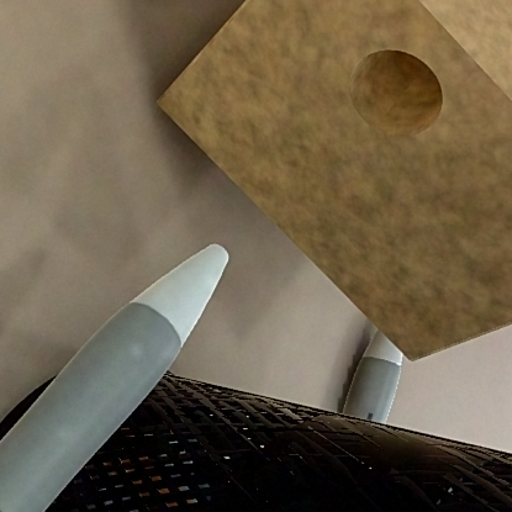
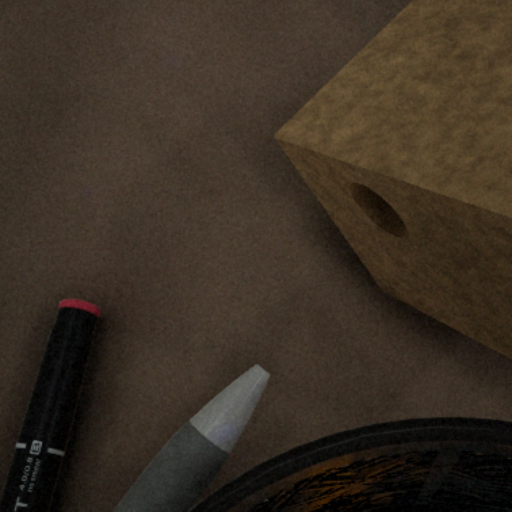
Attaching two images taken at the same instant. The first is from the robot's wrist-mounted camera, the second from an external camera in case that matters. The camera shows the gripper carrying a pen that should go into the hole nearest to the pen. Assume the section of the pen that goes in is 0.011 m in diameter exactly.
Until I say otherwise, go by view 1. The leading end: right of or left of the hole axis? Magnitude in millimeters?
left, 5.0 mm
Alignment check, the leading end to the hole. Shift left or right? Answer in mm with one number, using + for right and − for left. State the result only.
5.0
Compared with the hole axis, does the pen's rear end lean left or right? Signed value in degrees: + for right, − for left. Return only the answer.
-2
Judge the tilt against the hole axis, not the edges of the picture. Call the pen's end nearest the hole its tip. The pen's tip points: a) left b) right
b
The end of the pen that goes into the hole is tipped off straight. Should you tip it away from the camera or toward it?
away
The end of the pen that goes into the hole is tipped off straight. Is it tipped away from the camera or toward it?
toward
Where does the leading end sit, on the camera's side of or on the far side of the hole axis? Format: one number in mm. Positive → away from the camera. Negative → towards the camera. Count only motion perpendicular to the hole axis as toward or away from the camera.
8.1
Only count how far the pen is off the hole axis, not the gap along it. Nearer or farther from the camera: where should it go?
nearer
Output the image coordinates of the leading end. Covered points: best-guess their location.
(219, 252)
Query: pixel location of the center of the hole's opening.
(394, 94)
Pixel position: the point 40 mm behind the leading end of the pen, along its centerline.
(40, 454)
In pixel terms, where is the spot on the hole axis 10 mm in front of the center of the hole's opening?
(361, 134)
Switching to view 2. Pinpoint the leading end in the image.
(263, 369)
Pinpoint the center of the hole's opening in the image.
(378, 210)
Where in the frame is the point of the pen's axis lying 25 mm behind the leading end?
(175, 478)
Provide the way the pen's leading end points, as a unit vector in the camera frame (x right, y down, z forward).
[0.62, -0.76, 0.16]
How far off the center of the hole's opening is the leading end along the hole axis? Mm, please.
35.1 mm
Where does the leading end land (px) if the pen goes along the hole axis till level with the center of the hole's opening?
(387, 237)
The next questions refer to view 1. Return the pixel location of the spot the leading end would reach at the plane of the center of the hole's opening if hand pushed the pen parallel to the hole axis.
(339, 108)
